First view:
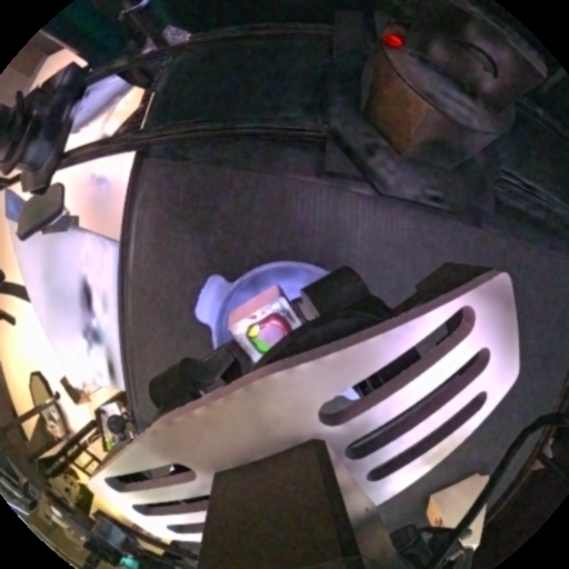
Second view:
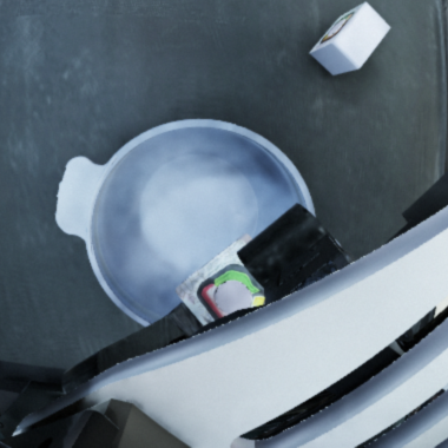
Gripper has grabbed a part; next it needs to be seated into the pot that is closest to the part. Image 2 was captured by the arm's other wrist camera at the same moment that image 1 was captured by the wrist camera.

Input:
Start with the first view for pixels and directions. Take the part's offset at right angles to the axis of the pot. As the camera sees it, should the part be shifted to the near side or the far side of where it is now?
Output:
the far side
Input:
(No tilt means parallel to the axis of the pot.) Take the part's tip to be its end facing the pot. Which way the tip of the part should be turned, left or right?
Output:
It should be turned to the right.
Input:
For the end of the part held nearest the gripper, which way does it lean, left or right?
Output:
right
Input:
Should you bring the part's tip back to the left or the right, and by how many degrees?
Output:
The right, 17.9°
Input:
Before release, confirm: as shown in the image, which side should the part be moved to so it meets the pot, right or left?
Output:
Right
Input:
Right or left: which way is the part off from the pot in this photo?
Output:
It's off to the left.
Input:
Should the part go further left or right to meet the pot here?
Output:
right
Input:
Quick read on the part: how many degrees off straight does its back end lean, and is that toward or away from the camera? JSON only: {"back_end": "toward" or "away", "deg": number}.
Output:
{"back_end": "away", "deg": 9.5}
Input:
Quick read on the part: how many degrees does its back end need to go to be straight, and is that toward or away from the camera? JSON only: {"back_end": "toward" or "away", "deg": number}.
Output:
{"back_end": "toward", "deg": 9.5}
